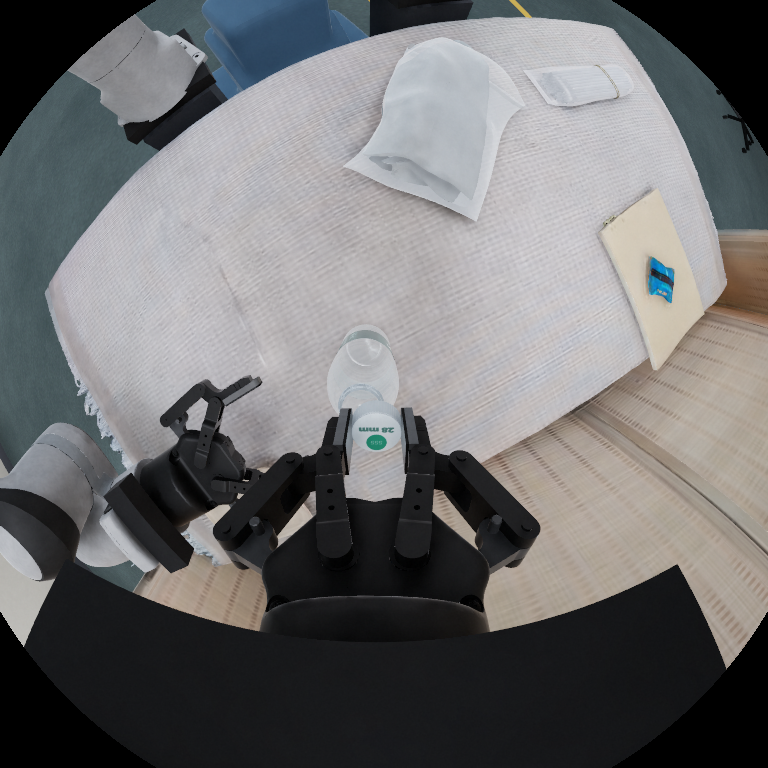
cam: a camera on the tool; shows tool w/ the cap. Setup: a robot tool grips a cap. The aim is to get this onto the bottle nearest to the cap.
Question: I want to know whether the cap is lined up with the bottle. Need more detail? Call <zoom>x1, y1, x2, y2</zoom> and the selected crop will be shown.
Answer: <zoom>310, 350, 450, 490</zoom>
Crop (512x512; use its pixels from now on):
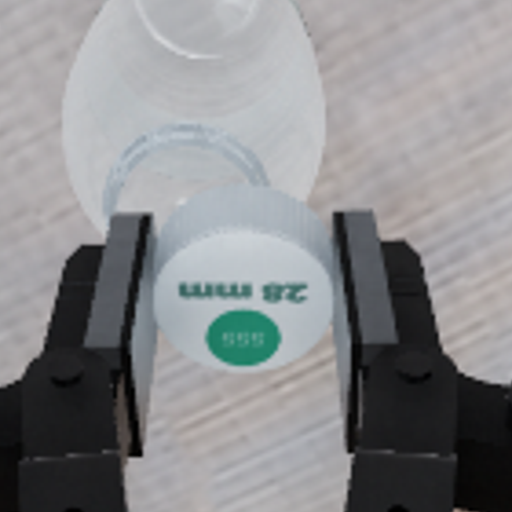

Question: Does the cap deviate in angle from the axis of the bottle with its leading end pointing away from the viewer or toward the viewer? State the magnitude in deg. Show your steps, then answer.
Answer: If it were straight, the cap would be seen about 24° from end-on
It's seen about 35° from end-on
Its back end leans 35 - 24 = 11° away from the viewer, so its leading end points toward the viewer
Answer: Toward, 11°

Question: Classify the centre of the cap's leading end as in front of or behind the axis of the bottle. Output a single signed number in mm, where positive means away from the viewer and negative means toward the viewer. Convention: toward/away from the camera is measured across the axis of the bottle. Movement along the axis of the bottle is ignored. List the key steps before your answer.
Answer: Leading end at (243, 258), bottle at (184, 239)
Gap along the axis ≈ 4.8 mm
Pushed straight on, it lands at (243, 247)
Its miss has a component of 7.7 px away from the viewer
Scale that way ≈ 5.24 px/mm
Offset = 7.7 / 5.24 = 1.5 mm
Answer: 1.5
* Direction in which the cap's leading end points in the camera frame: [-0.02, -0.48, 0.88]
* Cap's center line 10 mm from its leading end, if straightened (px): (245, 283)
